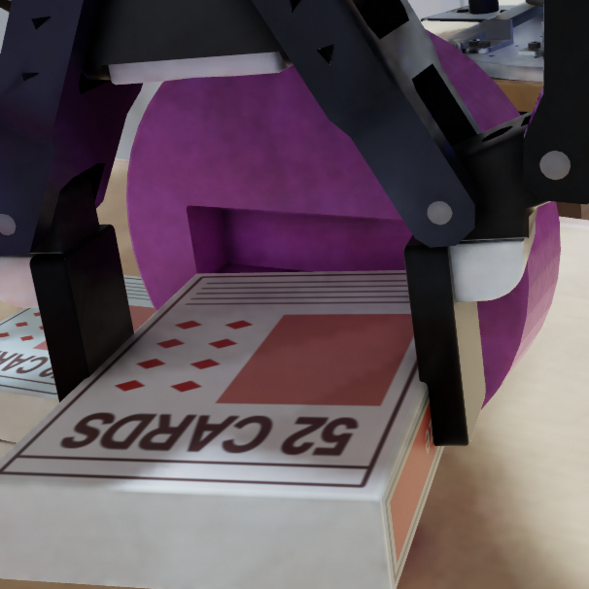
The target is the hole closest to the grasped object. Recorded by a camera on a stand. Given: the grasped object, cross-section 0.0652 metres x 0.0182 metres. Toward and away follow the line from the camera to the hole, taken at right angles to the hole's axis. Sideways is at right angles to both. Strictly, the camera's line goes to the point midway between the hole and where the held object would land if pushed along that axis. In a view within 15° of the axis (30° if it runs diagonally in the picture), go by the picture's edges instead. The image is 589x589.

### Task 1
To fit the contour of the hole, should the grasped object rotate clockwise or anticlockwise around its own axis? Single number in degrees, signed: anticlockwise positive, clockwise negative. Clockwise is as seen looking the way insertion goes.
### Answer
-1
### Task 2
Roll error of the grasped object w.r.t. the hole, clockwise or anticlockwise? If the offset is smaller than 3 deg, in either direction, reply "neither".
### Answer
neither
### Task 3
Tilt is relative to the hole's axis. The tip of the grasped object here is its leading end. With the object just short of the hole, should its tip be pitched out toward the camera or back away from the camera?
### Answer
Out toward the camera
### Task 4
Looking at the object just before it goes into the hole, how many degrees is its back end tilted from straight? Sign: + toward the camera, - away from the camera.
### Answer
+11°
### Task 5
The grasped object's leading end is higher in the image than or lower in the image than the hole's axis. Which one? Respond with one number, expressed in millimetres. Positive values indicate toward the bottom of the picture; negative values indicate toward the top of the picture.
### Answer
13.2
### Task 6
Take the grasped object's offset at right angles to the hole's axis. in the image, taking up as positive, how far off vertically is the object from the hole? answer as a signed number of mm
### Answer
-13.2 mm
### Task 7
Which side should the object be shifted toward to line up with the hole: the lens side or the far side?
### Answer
the far side
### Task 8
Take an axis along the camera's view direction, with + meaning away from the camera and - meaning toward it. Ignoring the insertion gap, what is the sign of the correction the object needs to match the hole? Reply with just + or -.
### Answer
+
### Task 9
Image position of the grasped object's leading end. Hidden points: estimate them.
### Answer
[334, 307]
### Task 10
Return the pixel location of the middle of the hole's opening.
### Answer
[309, 255]
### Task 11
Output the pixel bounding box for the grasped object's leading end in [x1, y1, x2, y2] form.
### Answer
[195, 267, 480, 344]
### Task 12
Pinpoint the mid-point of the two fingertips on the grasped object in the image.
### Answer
[279, 447]
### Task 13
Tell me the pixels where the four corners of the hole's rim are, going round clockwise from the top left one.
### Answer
[185, 205], [437, 222], [444, 309], [198, 283]
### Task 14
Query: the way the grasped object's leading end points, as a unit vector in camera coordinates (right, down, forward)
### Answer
[0.23, -0.35, 0.91]
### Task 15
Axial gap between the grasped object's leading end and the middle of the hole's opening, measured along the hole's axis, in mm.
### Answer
10.8 mm
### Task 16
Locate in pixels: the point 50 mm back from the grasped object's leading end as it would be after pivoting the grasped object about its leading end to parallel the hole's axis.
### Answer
[208, 413]
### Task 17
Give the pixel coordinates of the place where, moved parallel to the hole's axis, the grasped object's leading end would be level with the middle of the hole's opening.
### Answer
[356, 289]
